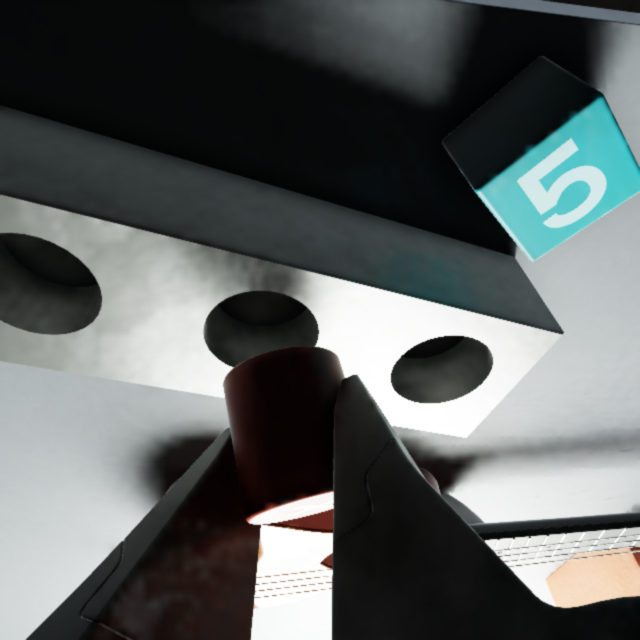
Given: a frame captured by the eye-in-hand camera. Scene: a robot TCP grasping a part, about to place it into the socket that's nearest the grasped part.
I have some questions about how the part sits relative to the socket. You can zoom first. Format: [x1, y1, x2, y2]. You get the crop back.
[150, 260, 520, 630]
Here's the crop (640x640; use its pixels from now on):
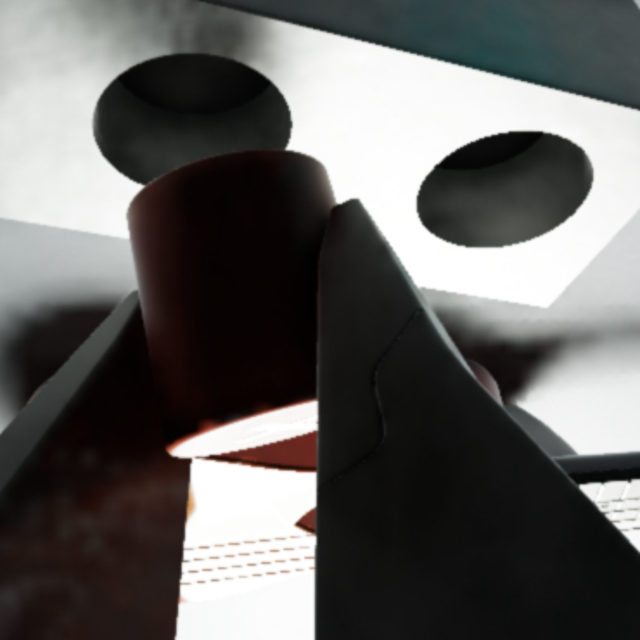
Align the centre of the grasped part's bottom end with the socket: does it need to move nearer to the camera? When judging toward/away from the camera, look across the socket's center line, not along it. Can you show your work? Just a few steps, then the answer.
Leading end at (228, 193), socket at (193, 129)
Gap along the axis ≈ 11.2 mm
Pushed straight in, it lands at (227, 138)
Its miss has a component of 8.1 px further from the camera
Scale that way ≈ 4.76 px/mm
Offset = 8.1 / 4.76 = 1.7 mm
Answer: yes
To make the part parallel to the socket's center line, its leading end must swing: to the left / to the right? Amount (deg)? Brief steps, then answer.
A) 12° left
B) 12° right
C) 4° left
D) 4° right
Leading end at (228, 193)
30 mm back along its center line: (276, 410)
If it were straight, that would be at (229, 388)
The difference has a component of 51.1 px to the right
At about 8.33 px/mm, that's 51.1 / 8.33 = 6.1 mm
Its rear end leans asin(6.1 / 30) = 12° that way, so its leading end points to the left
Answer: B
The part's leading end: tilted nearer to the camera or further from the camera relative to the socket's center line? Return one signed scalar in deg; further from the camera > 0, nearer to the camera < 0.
-19
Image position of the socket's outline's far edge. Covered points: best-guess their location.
(193, 196)
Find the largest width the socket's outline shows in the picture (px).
200
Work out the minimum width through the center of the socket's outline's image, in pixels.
142
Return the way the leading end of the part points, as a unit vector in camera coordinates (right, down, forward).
[-0.24, -0.85, 0.46]
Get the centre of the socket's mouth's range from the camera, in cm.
12.4 cm
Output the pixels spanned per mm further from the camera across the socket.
4.8
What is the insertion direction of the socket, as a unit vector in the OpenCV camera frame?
[-0.07, -0.67, 0.74]
